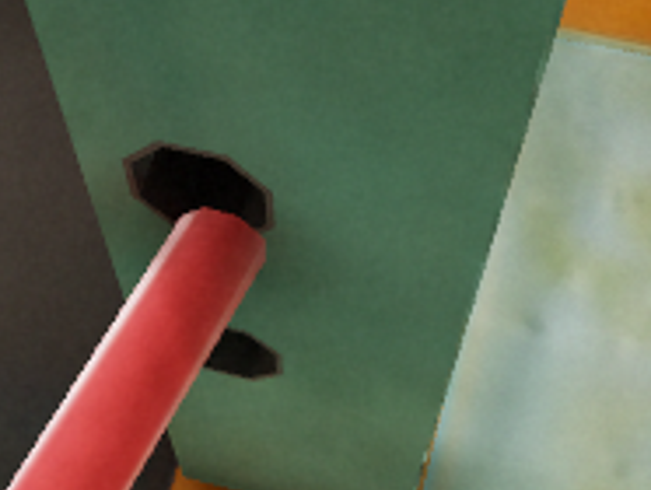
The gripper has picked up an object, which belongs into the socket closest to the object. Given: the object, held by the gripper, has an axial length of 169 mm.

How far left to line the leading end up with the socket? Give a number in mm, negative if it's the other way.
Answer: 3.6
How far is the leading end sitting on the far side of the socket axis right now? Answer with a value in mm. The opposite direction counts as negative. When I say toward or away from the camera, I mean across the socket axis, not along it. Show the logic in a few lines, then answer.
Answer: Leading end at (225,234), socket at (199,194)
Gap along the axis ≈ 1.1 mm
Pushed straight in, it lands at (228,225)
Its miss has a component of 19.1 px away from the camera
Scale that way ≈ 5.19 px/mm
Offset = 19.1 / 5.19 = 3.7 mm
Answer: 3.7
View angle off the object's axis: 62 degrees
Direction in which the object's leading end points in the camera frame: [0.41, -0.84, 0.35]
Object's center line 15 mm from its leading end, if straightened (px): (180,370)
